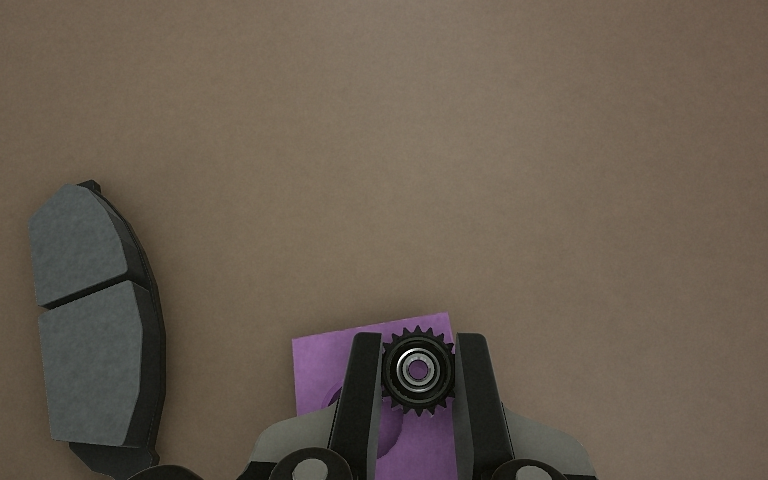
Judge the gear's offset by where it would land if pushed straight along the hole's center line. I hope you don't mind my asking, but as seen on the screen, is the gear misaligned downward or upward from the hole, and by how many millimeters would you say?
Upward, 8 mm
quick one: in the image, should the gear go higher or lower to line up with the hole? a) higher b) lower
b
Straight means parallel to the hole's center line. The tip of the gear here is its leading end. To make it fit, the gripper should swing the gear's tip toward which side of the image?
Right
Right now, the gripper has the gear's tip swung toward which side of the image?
Left
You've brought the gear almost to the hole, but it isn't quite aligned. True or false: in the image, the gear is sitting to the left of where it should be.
False
